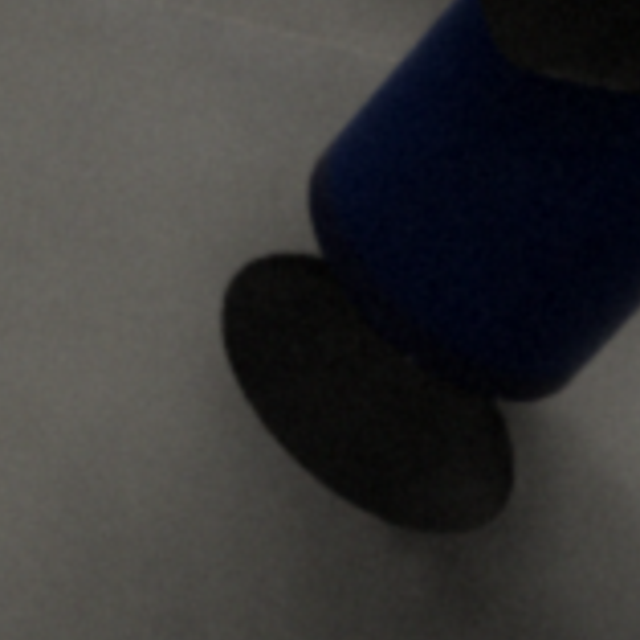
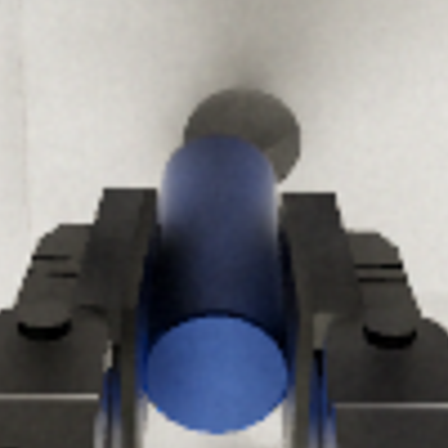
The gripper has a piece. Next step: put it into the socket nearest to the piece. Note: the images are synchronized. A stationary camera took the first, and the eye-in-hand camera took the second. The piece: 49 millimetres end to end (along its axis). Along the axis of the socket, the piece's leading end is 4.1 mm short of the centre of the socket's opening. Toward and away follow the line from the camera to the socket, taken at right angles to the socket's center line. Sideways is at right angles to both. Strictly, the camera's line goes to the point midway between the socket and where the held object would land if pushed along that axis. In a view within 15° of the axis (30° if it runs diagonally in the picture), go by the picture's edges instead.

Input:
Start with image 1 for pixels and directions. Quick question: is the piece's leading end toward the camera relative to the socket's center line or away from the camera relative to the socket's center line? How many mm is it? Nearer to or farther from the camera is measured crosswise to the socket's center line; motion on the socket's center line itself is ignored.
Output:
5 mm away
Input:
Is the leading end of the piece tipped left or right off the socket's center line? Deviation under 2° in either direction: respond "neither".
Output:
neither
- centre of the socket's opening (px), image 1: (370, 391)
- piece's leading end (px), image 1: (441, 273)
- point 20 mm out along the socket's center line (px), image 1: (618, 113)
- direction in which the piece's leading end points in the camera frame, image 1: [-0.54, 0.53, 0.66]
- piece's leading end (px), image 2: (218, 183)
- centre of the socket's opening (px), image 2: (242, 142)
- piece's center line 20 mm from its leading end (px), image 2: (217, 250)
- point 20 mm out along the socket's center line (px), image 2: (242, 206)
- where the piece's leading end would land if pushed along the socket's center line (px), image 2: (219, 171)
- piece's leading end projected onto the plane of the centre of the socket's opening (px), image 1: (393, 328)
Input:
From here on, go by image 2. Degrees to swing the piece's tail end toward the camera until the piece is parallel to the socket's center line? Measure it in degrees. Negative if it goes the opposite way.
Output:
-1
